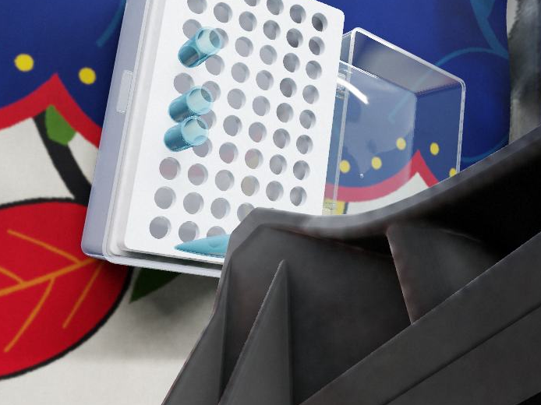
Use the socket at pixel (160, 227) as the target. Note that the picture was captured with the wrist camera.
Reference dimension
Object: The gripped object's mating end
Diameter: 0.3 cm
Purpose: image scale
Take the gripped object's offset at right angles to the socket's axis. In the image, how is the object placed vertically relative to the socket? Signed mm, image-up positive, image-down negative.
-6.7 mm
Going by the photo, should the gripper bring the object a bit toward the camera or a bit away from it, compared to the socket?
A bit toward the camera, 4.3 mm.
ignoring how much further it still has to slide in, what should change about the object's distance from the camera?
make it closer
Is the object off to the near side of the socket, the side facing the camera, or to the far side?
far
